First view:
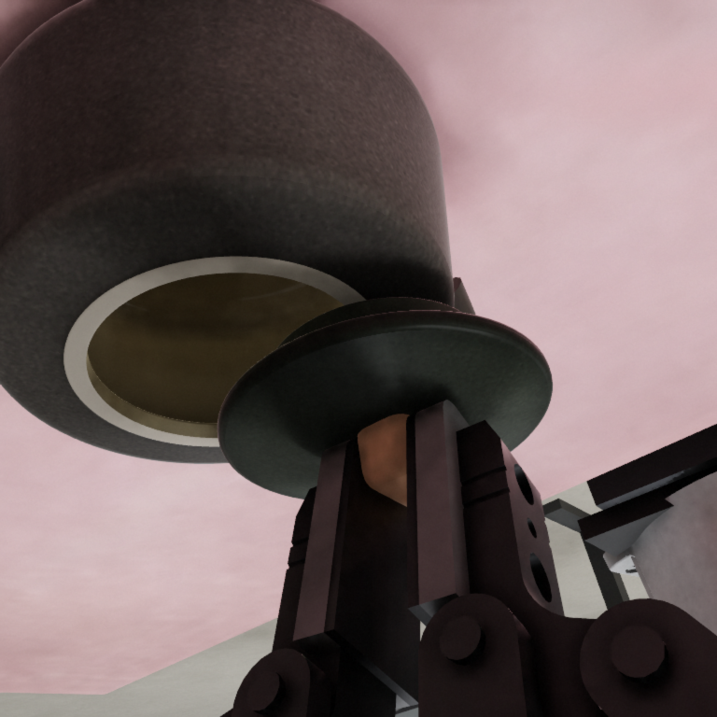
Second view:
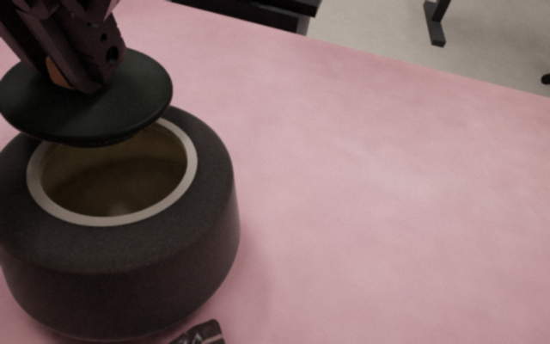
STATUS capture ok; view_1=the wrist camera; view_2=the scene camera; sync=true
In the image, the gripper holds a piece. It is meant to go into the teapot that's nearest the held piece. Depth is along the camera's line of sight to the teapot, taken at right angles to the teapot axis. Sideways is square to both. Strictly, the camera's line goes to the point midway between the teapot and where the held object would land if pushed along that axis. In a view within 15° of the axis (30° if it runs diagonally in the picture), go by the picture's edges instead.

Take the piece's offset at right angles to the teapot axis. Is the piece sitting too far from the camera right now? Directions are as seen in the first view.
Yes

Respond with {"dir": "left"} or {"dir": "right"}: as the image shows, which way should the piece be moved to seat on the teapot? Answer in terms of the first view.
{"dir": "left"}

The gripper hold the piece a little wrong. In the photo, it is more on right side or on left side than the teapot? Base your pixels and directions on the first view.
Right side

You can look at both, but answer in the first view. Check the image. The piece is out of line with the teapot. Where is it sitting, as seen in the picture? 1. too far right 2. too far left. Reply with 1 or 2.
1
